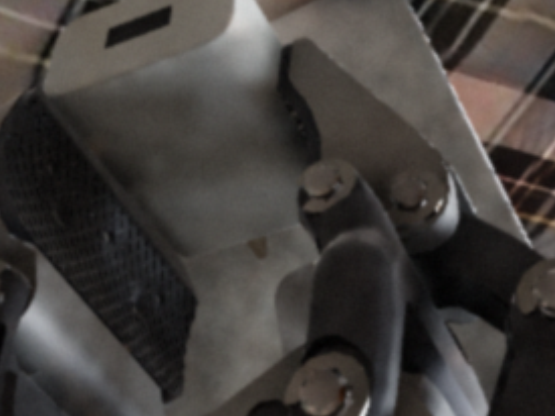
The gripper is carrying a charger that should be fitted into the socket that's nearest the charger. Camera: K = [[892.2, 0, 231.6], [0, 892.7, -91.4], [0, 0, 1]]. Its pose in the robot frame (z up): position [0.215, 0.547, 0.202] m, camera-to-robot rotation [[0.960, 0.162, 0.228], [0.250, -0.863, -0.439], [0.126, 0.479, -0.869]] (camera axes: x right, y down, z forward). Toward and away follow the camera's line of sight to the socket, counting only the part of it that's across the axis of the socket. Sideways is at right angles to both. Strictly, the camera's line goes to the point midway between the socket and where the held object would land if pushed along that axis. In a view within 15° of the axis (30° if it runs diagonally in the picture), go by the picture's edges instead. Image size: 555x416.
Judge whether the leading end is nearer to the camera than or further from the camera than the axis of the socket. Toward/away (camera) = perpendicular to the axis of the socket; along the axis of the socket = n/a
Further

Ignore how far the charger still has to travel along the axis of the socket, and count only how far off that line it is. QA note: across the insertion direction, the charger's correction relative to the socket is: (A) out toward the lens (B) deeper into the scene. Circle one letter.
A

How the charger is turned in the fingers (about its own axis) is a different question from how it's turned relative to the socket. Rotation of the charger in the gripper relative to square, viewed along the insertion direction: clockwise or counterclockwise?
Clockwise

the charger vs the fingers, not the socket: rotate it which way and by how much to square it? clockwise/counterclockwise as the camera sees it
counterclockwise, 7°

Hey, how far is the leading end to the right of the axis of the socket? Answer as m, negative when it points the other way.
-0.0064

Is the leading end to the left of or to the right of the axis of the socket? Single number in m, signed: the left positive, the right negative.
0.0064

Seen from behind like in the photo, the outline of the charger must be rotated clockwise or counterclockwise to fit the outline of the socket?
counterclockwise

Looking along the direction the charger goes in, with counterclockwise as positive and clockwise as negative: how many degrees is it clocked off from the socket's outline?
-9°

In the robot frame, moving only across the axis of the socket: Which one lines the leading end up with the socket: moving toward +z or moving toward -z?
+z

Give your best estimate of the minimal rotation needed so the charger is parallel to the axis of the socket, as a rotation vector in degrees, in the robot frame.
[0, 0, 1]

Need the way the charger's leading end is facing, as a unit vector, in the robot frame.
[0.66, -0.75, 0.01]

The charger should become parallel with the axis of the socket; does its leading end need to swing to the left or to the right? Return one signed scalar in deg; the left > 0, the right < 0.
-1

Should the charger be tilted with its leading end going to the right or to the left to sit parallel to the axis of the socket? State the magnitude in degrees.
1° right

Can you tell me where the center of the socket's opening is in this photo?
(368, 290)

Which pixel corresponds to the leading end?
(291, 241)

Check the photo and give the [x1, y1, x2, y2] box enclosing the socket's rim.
[270, 204, 482, 384]

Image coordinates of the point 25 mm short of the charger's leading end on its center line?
(238, 166)

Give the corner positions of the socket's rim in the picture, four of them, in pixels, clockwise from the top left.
(270, 281), (441, 204), (482, 301), (288, 384)

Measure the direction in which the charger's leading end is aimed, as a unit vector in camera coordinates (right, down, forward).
[0.45, 0.76, 0.47]

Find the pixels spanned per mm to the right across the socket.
5.3

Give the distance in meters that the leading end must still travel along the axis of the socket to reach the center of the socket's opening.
0.0031 m

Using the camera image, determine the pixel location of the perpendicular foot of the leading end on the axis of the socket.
(362, 281)

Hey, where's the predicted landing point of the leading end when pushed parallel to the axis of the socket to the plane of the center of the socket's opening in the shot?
(298, 249)

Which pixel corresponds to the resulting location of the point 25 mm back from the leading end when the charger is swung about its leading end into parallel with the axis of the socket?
(236, 167)
